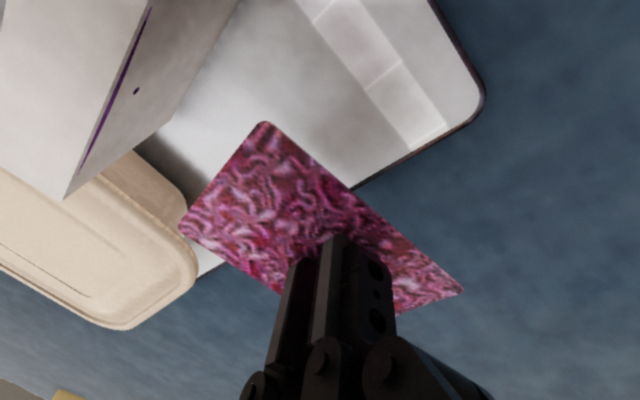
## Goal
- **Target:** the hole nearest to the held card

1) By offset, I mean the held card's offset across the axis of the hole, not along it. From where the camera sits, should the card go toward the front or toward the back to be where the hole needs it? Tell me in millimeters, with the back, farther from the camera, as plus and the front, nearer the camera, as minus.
+1.9 mm
